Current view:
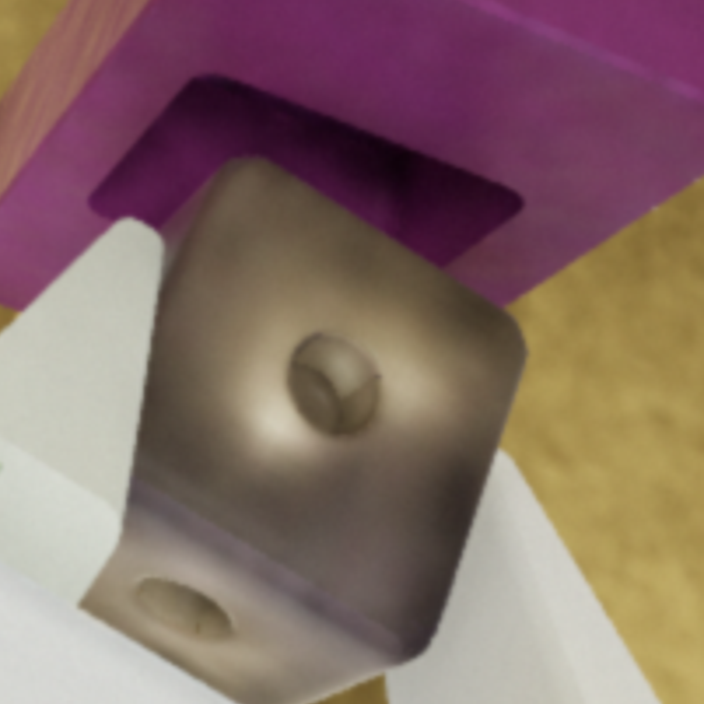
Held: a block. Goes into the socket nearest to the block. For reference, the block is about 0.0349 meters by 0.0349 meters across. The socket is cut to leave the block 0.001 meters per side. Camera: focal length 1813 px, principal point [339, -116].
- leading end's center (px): [320, 291]
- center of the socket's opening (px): [296, 204]
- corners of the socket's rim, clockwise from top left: [201, 65], [537, 198], [375, 317], [78, 208]
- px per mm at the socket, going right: 9.6
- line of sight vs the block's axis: 60°
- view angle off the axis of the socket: 63°
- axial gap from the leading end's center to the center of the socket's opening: 9.1 mm
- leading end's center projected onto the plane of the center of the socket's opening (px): [335, 211]
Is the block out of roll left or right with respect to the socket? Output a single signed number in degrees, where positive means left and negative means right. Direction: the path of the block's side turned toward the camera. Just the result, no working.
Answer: -1
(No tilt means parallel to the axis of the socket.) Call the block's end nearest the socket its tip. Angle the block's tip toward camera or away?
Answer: toward
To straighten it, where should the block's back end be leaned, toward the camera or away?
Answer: It should be leaned away from the camera.
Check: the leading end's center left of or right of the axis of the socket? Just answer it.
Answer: right
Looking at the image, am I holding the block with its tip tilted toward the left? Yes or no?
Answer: No
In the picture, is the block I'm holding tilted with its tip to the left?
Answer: No
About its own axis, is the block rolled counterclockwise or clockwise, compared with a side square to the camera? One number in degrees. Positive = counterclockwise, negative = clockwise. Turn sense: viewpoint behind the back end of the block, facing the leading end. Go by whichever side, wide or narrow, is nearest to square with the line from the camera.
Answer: -15
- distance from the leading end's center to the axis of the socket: 4.1 mm
